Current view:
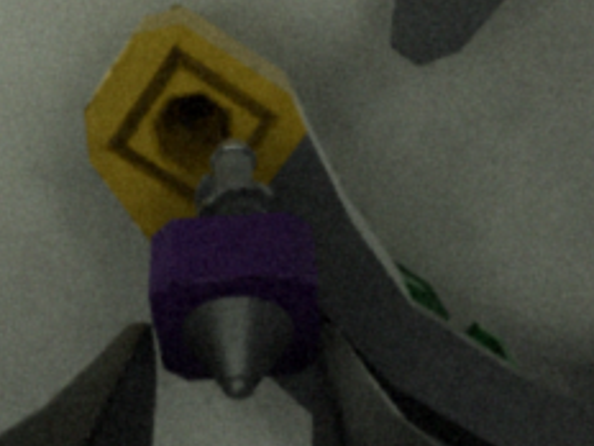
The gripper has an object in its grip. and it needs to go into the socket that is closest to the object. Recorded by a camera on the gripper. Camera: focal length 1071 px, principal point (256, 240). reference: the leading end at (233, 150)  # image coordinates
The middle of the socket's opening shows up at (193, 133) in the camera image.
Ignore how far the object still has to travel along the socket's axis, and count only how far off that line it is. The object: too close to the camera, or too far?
Too close
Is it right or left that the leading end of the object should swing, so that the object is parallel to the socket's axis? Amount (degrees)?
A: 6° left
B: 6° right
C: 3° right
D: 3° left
C
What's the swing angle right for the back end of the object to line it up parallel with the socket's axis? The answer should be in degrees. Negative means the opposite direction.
-3
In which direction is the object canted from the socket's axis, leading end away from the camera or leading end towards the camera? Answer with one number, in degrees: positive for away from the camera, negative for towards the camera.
-26
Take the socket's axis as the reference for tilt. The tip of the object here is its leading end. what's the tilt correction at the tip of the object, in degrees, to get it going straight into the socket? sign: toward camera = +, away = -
-26°
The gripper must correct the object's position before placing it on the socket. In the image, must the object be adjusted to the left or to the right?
To the left
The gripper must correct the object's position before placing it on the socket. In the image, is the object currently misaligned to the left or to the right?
To the right
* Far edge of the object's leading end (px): (231, 165)
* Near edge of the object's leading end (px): (234, 134)
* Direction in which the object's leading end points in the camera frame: [-0.03, -0.74, 0.67]
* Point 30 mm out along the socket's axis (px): (186, 193)
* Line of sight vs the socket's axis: 16°
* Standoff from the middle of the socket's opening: 11.5 mm
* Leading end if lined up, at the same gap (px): (190, 153)
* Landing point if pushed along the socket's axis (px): (232, 129)
